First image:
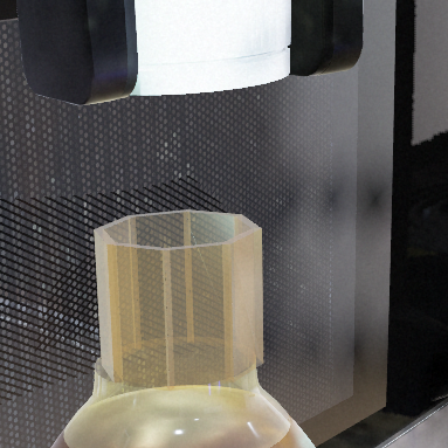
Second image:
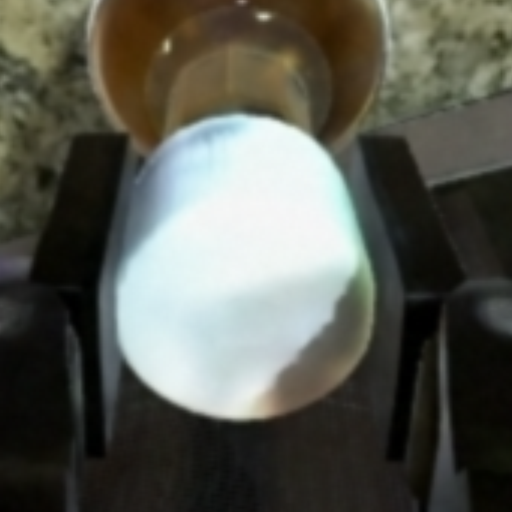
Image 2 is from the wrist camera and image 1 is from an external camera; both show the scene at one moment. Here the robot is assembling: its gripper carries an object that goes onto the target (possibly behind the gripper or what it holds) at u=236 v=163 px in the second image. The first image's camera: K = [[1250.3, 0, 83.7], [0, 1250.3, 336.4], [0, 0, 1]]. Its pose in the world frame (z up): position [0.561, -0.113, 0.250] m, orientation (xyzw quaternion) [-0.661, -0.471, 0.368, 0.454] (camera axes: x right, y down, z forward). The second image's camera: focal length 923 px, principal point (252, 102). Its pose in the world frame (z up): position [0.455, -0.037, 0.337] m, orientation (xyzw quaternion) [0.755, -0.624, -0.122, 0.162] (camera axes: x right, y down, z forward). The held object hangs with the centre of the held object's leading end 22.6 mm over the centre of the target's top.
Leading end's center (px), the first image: (181, 78)
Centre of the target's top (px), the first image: (177, 229)
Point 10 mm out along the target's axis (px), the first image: (174, 163)
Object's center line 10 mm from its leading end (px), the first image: (178, 6)
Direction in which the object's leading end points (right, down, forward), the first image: [0.07, 0.94, 0.33]
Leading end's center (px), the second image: (239, 217)
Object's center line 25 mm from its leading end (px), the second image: (243, 330)
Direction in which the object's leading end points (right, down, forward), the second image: [-0.03, -0.39, 0.92]
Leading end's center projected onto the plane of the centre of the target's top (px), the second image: (239, 144)
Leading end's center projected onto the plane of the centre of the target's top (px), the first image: (186, 233)
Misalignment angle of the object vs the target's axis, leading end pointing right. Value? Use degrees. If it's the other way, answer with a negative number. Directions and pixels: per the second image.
-0.9
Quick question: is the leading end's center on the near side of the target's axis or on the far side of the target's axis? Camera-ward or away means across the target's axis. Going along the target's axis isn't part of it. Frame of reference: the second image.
Near side
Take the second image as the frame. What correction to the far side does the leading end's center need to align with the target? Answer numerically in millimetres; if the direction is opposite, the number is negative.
3
